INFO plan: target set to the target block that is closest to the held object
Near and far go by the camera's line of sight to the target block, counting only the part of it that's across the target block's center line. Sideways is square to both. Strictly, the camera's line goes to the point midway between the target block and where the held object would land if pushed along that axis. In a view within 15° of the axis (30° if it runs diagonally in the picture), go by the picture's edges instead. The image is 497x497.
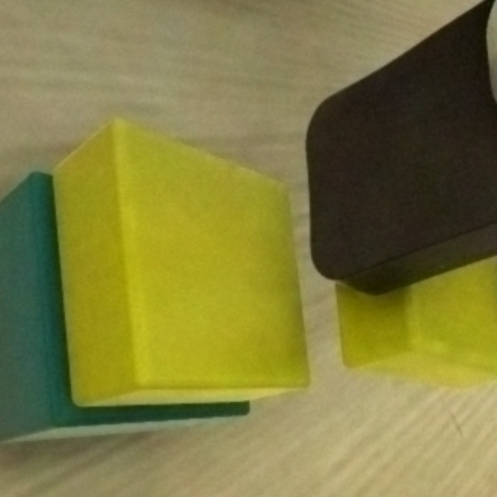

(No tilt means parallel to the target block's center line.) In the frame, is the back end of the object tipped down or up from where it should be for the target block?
up
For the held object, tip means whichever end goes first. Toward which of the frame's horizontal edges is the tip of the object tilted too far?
Toward the bottom edge
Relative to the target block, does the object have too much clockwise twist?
Yes.
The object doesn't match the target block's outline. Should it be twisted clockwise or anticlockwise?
anticlockwise
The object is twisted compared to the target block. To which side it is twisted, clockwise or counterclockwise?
Clockwise
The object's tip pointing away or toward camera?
toward
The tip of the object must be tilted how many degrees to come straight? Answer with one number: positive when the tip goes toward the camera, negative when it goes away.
-2°
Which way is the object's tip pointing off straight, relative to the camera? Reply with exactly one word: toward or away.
toward
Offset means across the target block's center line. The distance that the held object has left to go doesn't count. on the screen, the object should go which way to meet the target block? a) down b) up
b
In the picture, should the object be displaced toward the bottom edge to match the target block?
No
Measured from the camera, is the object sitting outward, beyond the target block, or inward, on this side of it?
Outward
